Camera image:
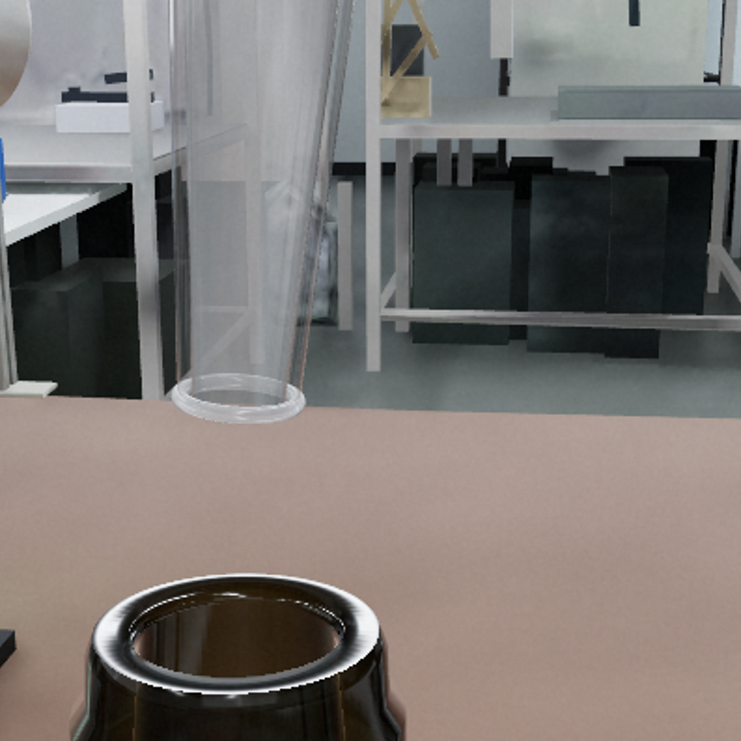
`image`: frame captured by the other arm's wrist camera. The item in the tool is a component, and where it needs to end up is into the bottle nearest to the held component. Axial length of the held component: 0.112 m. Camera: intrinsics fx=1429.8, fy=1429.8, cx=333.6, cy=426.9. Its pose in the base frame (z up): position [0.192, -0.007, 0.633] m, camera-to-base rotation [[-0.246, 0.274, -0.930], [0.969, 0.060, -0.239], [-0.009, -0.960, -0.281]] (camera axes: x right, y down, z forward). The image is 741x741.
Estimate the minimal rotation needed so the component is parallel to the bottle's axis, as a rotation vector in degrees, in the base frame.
[5, 0, 0]
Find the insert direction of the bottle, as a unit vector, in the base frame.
[0.00, 0.00, -1.00]
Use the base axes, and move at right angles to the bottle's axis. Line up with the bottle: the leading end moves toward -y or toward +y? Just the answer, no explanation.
-y
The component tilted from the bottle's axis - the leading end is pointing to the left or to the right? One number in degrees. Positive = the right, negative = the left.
-5
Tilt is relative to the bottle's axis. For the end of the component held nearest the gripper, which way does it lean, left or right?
right
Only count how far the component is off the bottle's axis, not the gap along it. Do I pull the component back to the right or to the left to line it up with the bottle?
left
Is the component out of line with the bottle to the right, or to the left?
right
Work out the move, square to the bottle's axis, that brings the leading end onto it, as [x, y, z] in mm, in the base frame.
[0.1, -0.7, 0.0]
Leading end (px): (238, 406)
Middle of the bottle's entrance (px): (237, 629)
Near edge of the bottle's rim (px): (238, 675)
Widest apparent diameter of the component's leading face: 135 px
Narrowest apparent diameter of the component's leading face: 39 px
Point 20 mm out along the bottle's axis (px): (231, 430)
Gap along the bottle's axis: 22.3 mm
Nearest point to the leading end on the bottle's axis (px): (230, 406)
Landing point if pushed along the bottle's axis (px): (244, 629)
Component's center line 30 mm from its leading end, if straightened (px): (228, 70)
